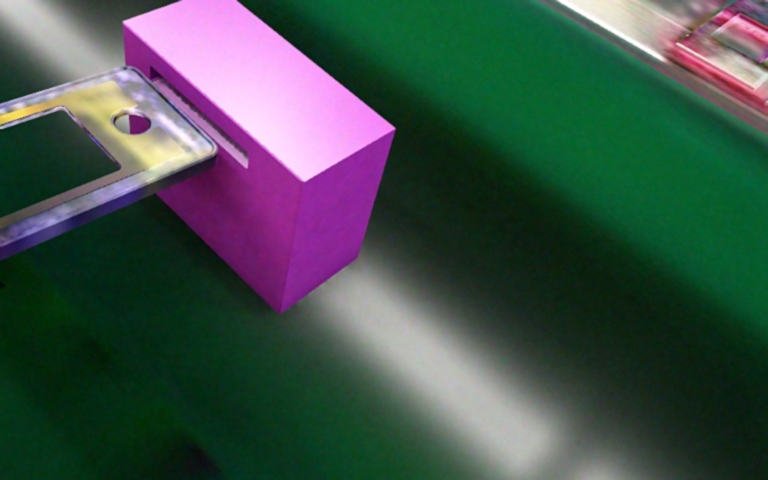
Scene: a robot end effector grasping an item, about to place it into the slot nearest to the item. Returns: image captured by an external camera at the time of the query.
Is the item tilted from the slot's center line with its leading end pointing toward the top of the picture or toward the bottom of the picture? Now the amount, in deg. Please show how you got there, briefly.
Leading end at (176, 111)
50 mm back along its center line: (35, 164)
If it were straight, that would be at (39, 174)
The difference has a component of 10.5 px toward the top of the picture
At about 3.48 px/mm, that's 10.5 / 3.48 = 3.0 mm
Its rear end leans asin(3.0 / 50) = 3° that way, so its leading end points toward the bottom of the picture
Answer: 3 degrees down
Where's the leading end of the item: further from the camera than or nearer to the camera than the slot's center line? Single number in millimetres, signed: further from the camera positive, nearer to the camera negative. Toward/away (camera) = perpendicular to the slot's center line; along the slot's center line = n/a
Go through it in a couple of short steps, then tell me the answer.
Leading end at (176, 111), slot at (197, 116)
Gap along the axis ≈ 5.6 mm
Pushed straight in, it lands at (190, 105)
Its miss has a component of 1.9 px further from the camera
Scale that way ≈ 1.37 px/mm
Offset = 1.9 / 1.37 = 1.4 mm
Answer: 1.4
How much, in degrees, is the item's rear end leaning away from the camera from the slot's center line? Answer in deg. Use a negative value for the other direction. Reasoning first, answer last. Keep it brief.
If it were straight, the item would be seen about 64° from end-on
It's seen about 62° from end-on
Its rear end leans 64 - 62 = 2° nearer to the camera, so its leading end points further from the camera
Answer: -2
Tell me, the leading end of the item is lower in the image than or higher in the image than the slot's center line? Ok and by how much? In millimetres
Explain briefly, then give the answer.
Leading end at (176, 111), slot at (197, 116)
Gap along the axis ≈ 5.6 mm
Pushed straight in, it lands at (190, 105)
Its miss has a component of 12.5 px toward the top of the picture
Scale that way ≈ 3.02 px/mm
Offset = 12.5 / 3.02 = 4.1 mm
Answer: 4.1 mm higher
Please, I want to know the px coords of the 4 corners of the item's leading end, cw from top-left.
(134, 63), (222, 147), (220, 162), (134, 78)
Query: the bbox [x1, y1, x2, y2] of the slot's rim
[149, 64, 249, 169]
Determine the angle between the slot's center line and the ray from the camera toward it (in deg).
62
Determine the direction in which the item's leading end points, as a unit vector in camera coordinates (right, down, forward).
[0.68, -0.42, 0.60]
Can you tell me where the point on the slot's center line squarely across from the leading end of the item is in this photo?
(184, 122)
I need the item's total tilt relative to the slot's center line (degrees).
4
